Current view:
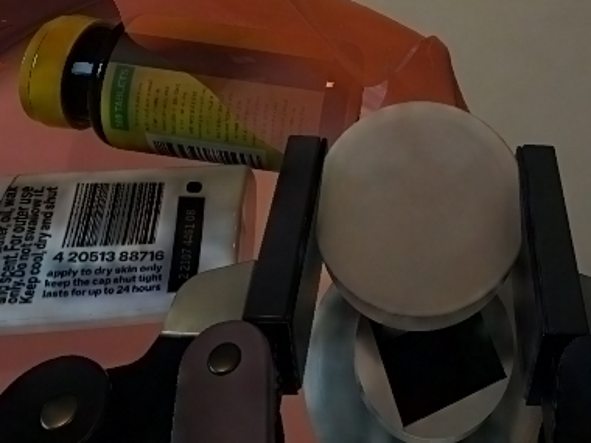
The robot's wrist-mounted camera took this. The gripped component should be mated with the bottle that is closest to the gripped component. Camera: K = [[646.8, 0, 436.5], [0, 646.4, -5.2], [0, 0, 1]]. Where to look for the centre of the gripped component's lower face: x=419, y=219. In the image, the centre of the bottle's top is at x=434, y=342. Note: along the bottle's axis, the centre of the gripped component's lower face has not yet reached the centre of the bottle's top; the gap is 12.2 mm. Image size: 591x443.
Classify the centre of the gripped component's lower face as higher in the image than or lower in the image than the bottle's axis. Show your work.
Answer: Leading end at x=419, y=219, bottle at x=434, y=342
Gap along the axis ≈ 12.2 mm
Pushed straight on, it lands at x=417, y=237
Its miss has a component of 105.2 px up in the image
Scale that way ≈ 5.31 px/mm
Offset = 105.2 / 5.31 = 19.8 mm
=> Higher
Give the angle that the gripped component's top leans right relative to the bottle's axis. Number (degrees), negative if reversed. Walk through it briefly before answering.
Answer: Leading end at x=419, y=219
10 mm back along its center line: x=420, y=203
If it were straight, that would be at x=421, y=203
The difference has a component of 0.4 px left
At about 5.44 px/mm, that's 0.4 / 5.44 = 0.1 mm
Its top leans asin(0.1 / 10) = 1° that way, so its leading end points right
=> -1
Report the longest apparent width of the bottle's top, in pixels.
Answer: 180
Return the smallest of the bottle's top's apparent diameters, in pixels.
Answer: 158
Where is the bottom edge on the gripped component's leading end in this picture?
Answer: x=417, y=331
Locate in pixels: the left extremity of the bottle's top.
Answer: x=354, y=342
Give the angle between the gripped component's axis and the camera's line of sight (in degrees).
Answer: 17
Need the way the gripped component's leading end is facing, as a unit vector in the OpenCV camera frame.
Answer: [-0.04, 0.59, 0.81]
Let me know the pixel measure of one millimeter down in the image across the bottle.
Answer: 5.8
